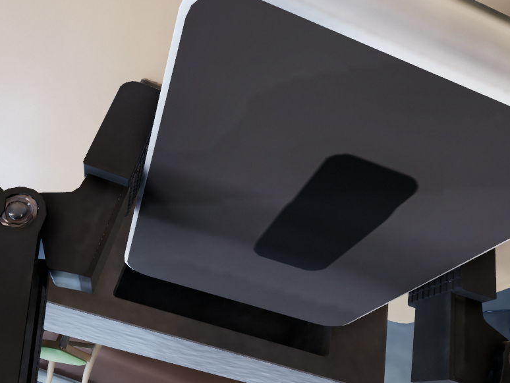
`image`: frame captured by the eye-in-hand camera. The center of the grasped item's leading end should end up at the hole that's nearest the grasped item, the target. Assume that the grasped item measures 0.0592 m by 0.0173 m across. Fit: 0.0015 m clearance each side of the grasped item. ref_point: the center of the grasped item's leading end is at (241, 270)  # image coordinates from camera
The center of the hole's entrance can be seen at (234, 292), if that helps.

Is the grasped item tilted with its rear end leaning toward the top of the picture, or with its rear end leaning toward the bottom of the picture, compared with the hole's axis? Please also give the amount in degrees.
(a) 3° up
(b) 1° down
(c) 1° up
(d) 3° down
a
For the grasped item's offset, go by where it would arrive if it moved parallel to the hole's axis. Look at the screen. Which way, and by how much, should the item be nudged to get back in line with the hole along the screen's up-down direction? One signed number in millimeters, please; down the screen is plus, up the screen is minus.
+3.5 mm
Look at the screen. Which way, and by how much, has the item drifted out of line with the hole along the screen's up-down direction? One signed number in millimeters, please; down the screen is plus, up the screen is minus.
-3.5 mm
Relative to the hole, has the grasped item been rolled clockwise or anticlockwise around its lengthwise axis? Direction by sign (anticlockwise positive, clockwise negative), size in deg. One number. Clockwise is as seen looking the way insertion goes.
0
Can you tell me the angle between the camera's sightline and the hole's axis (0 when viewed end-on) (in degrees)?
21°
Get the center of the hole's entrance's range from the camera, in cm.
13.6 cm
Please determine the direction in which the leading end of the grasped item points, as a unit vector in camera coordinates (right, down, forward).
[-0.35, 0.51, 0.79]
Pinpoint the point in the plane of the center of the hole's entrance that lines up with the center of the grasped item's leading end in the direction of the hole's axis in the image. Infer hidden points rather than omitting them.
(232, 279)
